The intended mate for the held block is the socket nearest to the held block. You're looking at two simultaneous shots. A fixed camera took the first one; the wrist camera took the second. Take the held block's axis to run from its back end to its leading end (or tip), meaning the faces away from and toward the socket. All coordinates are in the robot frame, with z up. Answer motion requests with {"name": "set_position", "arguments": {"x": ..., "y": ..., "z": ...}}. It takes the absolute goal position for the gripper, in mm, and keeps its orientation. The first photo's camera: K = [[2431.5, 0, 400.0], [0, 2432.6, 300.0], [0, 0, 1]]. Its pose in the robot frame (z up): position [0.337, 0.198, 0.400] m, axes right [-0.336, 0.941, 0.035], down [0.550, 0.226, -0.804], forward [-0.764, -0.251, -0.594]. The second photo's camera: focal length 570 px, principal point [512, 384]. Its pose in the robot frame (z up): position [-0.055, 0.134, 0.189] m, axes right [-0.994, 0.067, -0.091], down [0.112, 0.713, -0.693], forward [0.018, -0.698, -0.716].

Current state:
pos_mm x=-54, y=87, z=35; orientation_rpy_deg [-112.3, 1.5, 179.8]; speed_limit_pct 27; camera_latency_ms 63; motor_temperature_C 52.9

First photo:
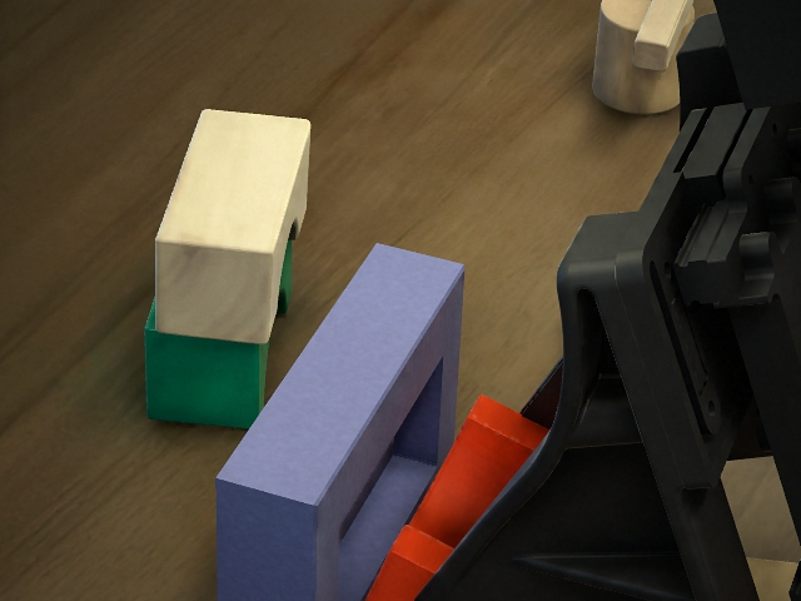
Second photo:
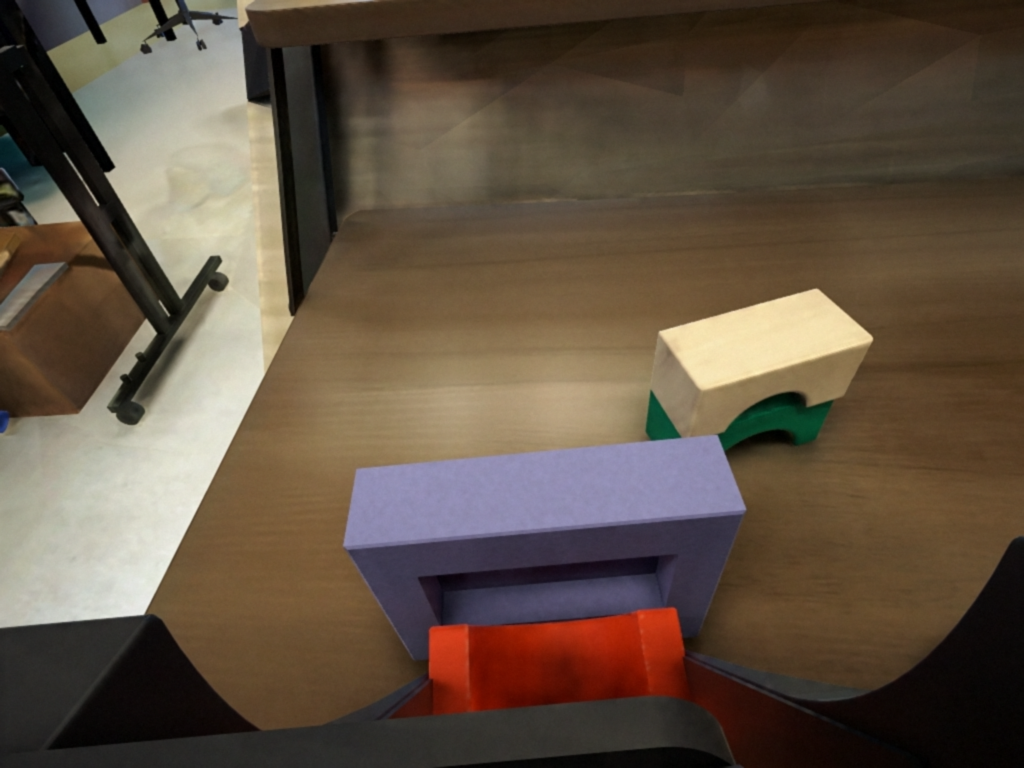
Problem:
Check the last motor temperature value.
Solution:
52.9 C
